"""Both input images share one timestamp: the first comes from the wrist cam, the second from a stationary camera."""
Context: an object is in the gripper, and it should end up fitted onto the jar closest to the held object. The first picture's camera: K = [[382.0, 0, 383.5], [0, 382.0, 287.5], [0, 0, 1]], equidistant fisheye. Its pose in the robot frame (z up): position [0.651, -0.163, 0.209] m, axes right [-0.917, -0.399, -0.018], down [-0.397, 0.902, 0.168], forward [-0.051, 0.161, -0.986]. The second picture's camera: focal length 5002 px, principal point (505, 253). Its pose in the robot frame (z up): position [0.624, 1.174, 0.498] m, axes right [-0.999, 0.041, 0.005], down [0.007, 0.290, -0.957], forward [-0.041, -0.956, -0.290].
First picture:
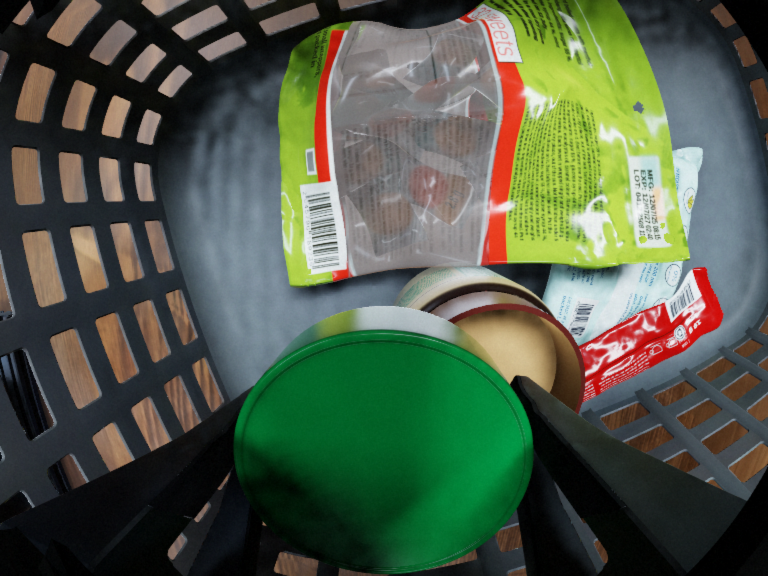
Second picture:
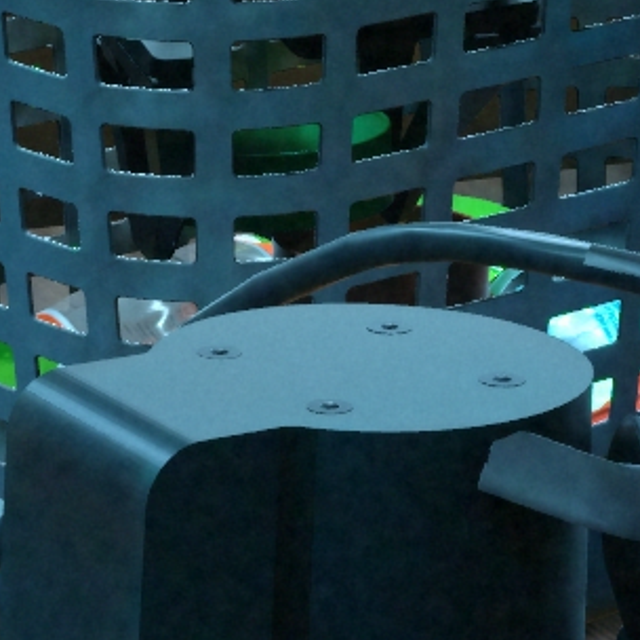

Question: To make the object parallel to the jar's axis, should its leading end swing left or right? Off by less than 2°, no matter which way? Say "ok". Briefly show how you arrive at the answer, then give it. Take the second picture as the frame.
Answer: Leading end at (271, 200)
10 mm back along its center line: (270, 164)
If it were straight, that would be at (271, 164)
The difference has a component of 0.7 px left
At about 3.74 px/mm, that's 0.7 / 3.74 = 0.2 mm
Its rear end leans asin(0.2 / 10) = 1° that way, so its leading end points right
Answer: ok
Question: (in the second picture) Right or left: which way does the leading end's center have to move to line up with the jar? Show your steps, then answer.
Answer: Leading end at (271, 200), jar at (380, 232)
Gap along the axis ≈ 13.6 mm
Pushed straight on, it lands at (271, 248)
Its miss has a component of 108.7 px left
Scale that way ≈ 3.7 px/mm
Offset = 108.7 / 3.7 = 29.4 mm
Answer: right
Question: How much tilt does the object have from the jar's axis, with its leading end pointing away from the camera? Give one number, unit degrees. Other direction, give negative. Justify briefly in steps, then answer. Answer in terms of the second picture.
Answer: If it were straight, the object would be seen about 74° from end-on
It's seen about 75° from end-on
Its rear end leans 75 - 74 = 1° away from the camera, so its leading end points towards the camera
Answer: -1
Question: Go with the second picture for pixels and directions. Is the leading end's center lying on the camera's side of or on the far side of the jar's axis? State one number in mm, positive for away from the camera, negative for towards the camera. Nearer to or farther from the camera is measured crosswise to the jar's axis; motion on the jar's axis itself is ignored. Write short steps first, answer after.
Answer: The second picture: leading end at (271, 200), jar at (380, 232)
The first picture: leading end at (384, 431), jar at (496, 401)
Let g be the gap along the axis, d the offset away from the second picture's camera, and s the offset to the right in the second picture
s ≈ -29.3 mm
In the second picture it looks 8.8 mm out along the axis: 0.96 g + 0.29 d = 8.8
In the first picture it looks -28.5 mm across the axis (right is positive): 0.83 d + 0.56 s = -28.5
Solving: g = 13.6 mm, d = -14.6 mm
Answer: -14.6
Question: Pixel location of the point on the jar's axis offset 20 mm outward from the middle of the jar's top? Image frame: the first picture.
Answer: (516, 435)
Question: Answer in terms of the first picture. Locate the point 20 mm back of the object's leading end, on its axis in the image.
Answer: (382, 477)
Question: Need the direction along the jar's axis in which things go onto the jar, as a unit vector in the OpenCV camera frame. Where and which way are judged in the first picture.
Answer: [0.02, -0.17, 0.99]
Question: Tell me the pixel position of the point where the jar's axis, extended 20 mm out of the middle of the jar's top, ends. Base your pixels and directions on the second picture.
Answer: (380, 161)
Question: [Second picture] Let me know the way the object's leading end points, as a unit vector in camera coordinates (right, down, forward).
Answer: [0.02, 0.96, 0.27]
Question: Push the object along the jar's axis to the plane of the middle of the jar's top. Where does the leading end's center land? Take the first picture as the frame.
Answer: (385, 407)
